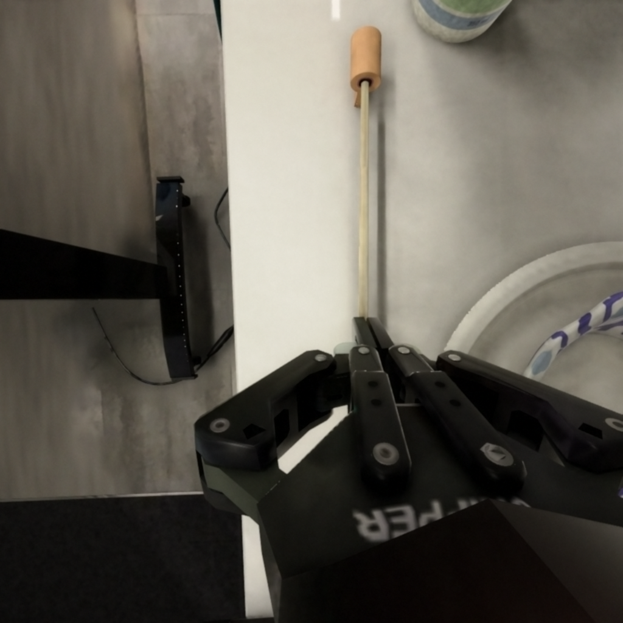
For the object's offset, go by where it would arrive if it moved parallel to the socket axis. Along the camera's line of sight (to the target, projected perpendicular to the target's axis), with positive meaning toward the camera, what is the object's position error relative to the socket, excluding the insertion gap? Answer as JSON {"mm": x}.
{"mm": 3.4}
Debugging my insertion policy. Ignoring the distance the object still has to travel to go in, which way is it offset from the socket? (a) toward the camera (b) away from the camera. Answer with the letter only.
a
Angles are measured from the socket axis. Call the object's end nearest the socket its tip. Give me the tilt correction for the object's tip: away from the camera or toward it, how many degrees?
Toward the camera, 2°
